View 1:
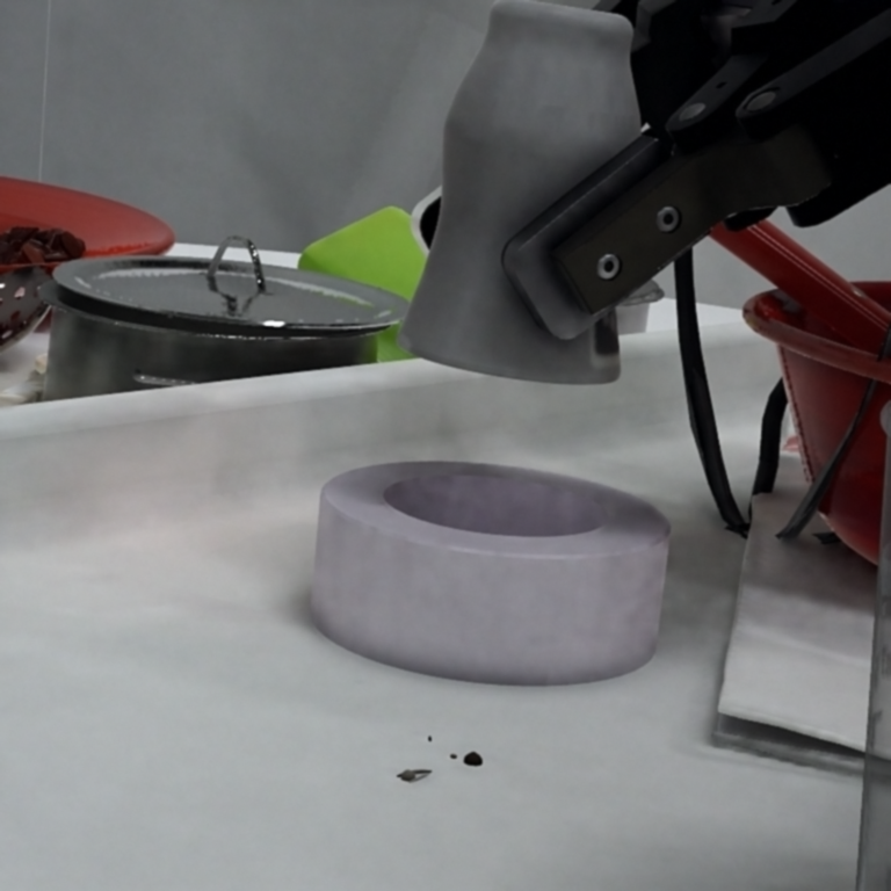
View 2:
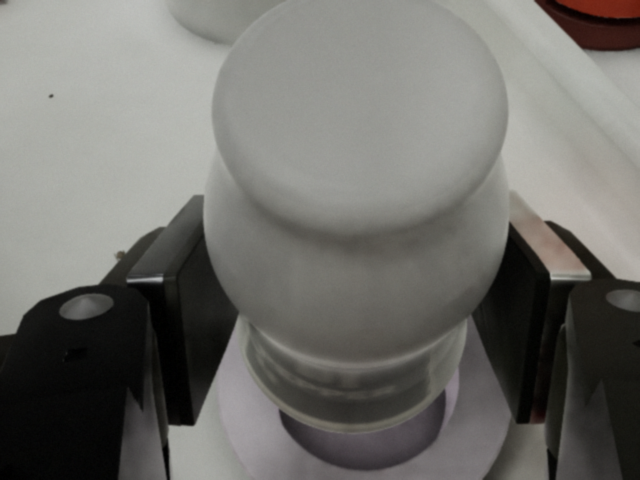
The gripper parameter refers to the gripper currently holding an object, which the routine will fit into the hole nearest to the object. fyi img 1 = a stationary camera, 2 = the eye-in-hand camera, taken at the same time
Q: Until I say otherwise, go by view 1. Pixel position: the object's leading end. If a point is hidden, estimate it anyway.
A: (507, 360)
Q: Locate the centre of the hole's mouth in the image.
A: (496, 504)
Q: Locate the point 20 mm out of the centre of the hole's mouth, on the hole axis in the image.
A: (506, 408)
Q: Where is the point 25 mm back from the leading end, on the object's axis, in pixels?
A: (527, 235)
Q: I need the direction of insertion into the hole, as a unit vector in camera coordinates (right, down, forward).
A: [-0.10, 0.97, 0.23]
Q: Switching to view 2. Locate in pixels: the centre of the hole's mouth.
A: (362, 369)
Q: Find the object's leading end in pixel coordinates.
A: (350, 314)
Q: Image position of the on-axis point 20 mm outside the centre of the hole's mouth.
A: (364, 342)
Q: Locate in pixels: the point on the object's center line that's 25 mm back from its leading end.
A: (352, 266)
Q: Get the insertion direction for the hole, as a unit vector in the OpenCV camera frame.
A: [0.05, 0.48, 0.88]
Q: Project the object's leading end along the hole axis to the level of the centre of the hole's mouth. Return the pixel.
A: (350, 360)
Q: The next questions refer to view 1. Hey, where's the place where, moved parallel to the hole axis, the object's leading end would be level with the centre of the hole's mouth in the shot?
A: (492, 508)
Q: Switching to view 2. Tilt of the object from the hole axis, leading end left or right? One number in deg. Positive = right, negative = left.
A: -1
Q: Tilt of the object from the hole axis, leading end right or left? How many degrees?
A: 1° left
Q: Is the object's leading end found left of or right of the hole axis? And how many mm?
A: 3.0 mm left
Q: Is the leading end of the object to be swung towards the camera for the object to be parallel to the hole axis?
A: yes
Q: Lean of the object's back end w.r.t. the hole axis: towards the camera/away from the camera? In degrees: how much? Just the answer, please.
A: 4° towards
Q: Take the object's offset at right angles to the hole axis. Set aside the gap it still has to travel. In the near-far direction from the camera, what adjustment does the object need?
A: Move it nearer the camera.
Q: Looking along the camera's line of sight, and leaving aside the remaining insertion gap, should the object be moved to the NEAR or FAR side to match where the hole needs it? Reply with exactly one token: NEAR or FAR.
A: NEAR
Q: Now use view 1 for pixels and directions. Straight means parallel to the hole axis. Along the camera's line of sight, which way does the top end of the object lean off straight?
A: Away from the camera
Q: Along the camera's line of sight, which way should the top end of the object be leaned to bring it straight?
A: Toward the camera
